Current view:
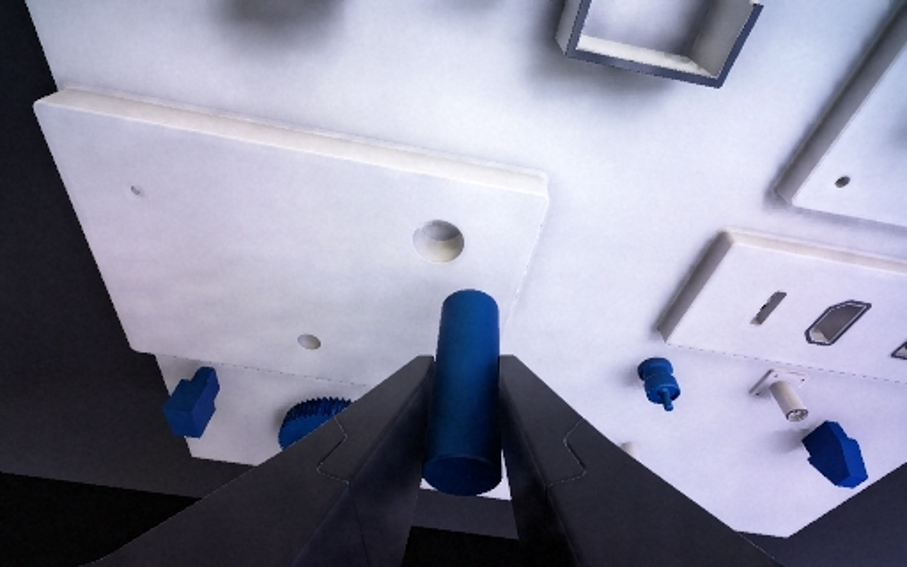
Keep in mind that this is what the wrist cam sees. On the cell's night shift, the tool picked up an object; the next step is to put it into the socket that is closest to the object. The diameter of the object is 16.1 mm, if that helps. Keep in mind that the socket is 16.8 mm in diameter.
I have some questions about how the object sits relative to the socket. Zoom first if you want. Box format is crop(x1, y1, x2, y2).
crop(260, 167, 660, 567)
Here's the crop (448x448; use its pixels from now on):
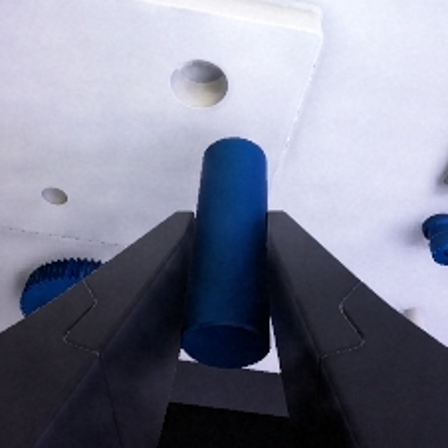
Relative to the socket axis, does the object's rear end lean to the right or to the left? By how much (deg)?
0.7 deg left
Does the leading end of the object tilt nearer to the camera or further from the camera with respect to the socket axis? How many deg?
0.1 deg further
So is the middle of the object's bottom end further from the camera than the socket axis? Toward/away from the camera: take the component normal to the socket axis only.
yes
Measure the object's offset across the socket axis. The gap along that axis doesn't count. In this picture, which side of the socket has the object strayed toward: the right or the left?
It has strayed toward the right.
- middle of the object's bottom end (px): (234, 160)
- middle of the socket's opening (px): (198, 85)
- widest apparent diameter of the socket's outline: 57 px
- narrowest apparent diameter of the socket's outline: 47 px
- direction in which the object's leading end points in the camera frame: [0.06, -0.63, 0.77]
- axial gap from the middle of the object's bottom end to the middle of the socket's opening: 28.9 mm
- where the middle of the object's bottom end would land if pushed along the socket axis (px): (237, 94)
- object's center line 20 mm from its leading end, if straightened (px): (232, 221)
